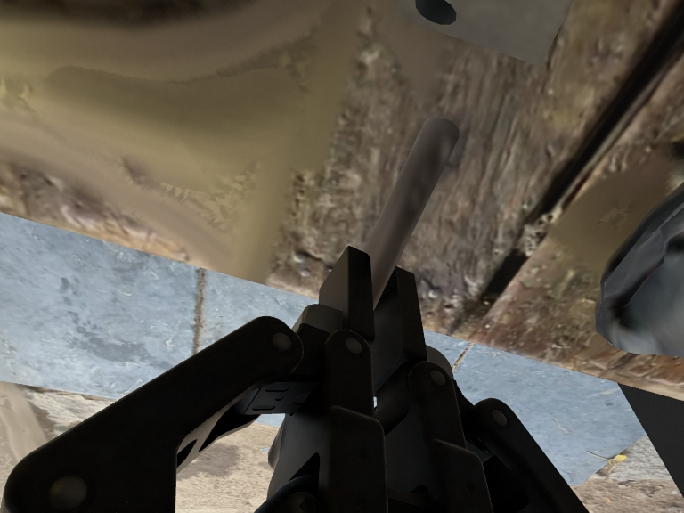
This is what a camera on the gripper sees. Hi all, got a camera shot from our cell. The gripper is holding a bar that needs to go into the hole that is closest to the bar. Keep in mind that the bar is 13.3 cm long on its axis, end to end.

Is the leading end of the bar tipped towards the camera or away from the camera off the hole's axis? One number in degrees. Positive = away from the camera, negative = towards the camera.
-6
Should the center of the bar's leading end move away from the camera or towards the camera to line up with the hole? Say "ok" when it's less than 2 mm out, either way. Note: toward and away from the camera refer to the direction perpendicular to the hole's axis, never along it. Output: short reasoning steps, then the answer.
Leading end at [446, 119], hole at [435, 10]
Gap along the axis ≈ 25.5 mm
Pushed straight in, it lands at [480, 46]
Its miss has a component of 14.5 px away from the camera
Scale that way ≈ 1.73 px/mm
Offset = 14.5 / 1.73 = 8.4 mm
Answer: towards
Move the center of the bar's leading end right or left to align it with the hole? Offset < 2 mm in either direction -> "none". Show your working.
Leading end at [446, 119], hole at [435, 10]
Gap along the axis ≈ 25.5 mm
Pushed straight in, it lands at [480, 46]
Its miss has a component of 55.9 px right
Scale that way ≈ 3.24 px/mm
Offset = 55.9 / 3.24 = 17.3 mm
Answer: left
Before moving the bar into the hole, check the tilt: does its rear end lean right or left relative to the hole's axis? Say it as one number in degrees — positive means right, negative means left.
-1
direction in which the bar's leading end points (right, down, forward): [0.42, -0.90, -0.13]
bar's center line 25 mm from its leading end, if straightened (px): [414, 190]
